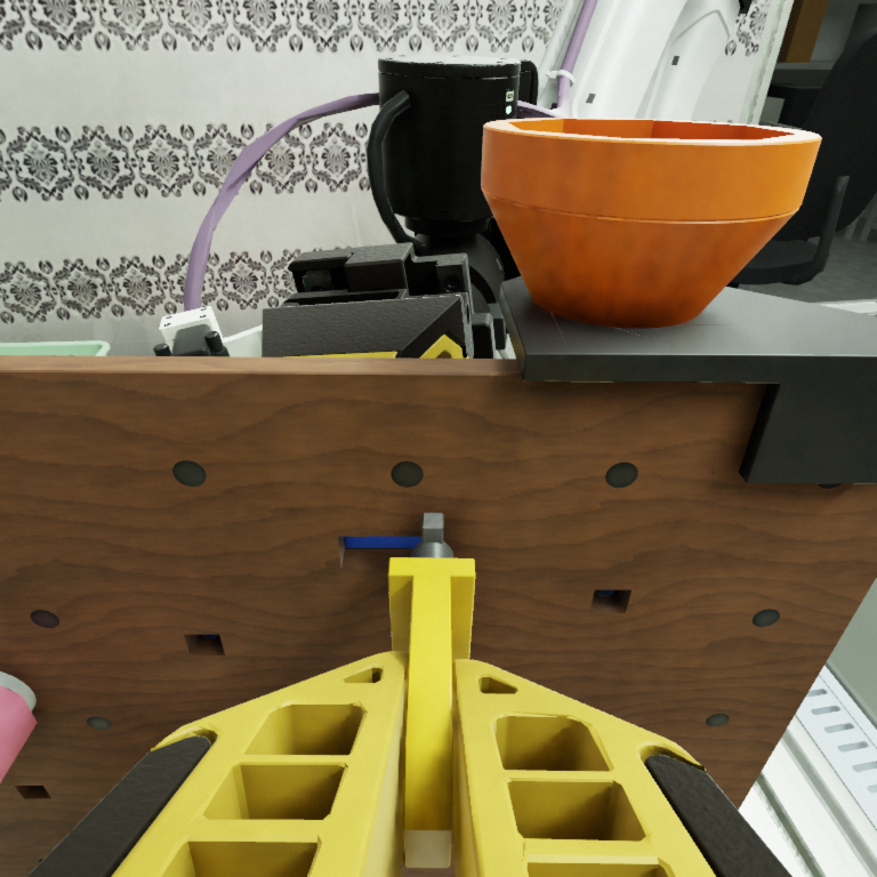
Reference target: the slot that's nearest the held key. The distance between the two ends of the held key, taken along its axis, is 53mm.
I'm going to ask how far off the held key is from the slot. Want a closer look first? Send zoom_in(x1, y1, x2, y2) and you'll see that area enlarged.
zoom_in(190, 380, 610, 800)
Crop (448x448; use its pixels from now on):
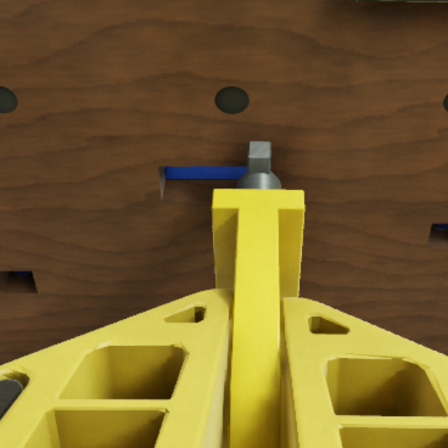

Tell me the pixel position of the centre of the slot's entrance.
(207,183)

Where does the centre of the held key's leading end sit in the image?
(259,172)

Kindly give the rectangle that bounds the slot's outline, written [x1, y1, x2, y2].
[158, 166, 254, 200]

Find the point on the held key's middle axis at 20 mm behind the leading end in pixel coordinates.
(257,264)

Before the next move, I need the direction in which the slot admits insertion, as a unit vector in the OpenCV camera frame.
[-0.01, -0.55, 0.83]

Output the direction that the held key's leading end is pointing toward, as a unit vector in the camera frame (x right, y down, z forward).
[0.00, -0.60, 0.80]

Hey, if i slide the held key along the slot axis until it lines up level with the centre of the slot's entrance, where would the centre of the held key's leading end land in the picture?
(259,164)

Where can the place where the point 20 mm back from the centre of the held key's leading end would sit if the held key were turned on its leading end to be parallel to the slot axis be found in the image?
(259,260)

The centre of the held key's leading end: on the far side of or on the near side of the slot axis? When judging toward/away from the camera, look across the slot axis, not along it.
near side

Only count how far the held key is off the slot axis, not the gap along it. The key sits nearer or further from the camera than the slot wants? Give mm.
Nearer, 5.5 mm.

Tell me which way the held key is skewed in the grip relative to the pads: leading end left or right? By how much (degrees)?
1° left

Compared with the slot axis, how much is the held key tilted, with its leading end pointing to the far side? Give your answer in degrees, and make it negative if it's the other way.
-3
